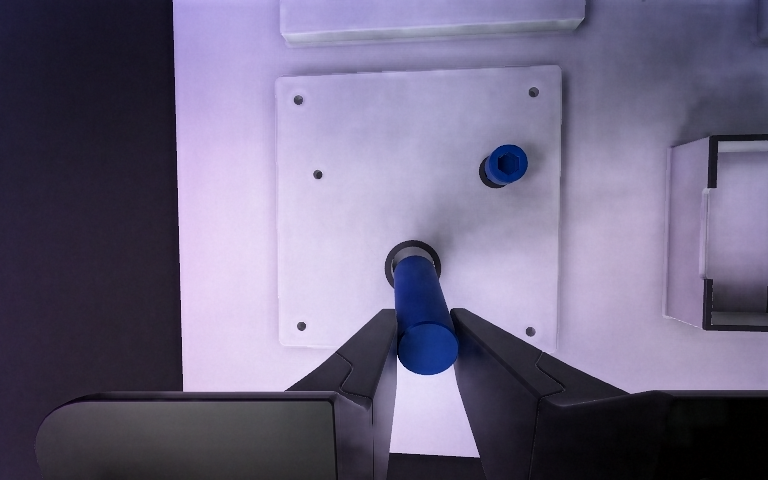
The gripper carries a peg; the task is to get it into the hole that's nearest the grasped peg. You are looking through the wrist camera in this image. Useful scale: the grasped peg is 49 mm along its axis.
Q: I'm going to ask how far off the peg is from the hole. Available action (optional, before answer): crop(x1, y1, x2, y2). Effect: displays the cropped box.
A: crop(330, 200, 510, 380)
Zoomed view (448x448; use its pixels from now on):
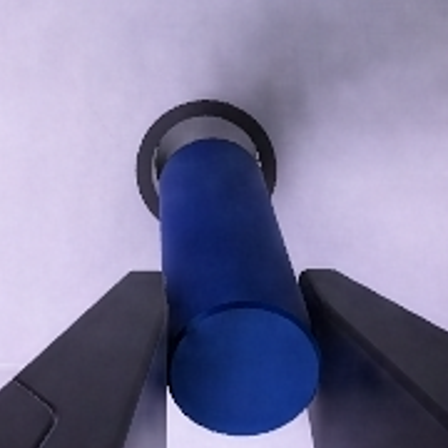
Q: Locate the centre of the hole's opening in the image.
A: x=205, y=170
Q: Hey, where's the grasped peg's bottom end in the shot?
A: x=210, y=186
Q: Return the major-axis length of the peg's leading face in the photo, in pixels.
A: 105
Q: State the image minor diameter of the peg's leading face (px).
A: 96
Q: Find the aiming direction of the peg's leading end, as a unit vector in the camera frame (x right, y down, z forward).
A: [0.01, -0.30, 0.95]
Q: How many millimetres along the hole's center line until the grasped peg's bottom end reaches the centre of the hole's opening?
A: Unclear when looking along the axis: about 0 to 14 mm. A side view would settle it.
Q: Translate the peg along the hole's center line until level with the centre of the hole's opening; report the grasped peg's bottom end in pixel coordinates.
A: x=211, y=182
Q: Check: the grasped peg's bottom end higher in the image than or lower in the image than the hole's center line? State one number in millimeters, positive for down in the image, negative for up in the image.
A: 2.0
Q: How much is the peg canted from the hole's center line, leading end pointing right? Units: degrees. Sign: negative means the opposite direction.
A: -4
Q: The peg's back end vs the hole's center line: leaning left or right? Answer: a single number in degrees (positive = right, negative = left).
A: 4
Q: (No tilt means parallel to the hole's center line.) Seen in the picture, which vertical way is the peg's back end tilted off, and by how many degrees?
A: Down, 15°
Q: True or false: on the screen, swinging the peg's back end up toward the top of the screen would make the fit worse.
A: False
